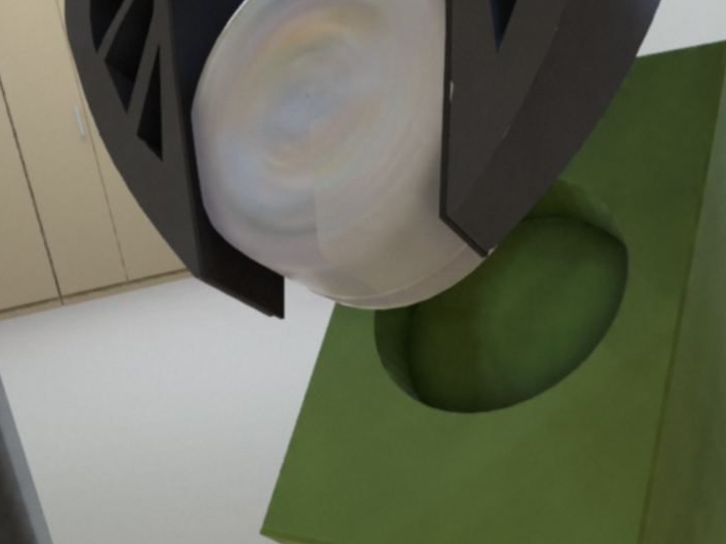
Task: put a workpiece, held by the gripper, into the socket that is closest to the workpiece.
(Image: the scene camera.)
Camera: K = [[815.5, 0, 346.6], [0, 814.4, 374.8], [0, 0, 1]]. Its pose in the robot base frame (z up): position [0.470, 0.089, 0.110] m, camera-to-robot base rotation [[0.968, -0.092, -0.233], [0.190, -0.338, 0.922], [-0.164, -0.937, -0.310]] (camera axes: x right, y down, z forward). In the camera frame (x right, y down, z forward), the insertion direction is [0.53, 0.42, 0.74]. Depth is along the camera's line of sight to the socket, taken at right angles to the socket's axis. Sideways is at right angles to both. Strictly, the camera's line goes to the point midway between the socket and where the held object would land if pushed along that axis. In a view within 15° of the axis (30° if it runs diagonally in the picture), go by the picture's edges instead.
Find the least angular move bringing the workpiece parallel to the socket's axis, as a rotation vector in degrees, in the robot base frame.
[-16, 4, -3]
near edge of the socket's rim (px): [562, 380]
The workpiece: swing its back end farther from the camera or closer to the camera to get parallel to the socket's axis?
farther
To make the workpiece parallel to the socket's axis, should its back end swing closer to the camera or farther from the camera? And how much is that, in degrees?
farther, 15°
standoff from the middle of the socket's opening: 33.3 mm
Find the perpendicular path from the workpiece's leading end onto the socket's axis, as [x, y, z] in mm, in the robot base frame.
[-0.5, -0.3, -0.5]
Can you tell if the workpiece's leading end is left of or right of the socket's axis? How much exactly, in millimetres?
right, 0.7 mm
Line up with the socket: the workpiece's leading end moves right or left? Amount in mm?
left, 0.7 mm
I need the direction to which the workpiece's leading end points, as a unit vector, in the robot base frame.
[0.31, 0.82, -0.48]
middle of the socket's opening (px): [490, 289]
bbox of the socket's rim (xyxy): [374, 177, 627, 413]
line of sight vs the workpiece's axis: 37°
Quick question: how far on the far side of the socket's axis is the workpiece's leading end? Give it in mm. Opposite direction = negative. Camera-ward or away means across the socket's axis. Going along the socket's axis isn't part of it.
+0.3
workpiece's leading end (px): [395, 161]
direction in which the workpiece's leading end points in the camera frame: [0.53, 0.14, 0.84]
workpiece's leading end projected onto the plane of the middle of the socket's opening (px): [493, 285]
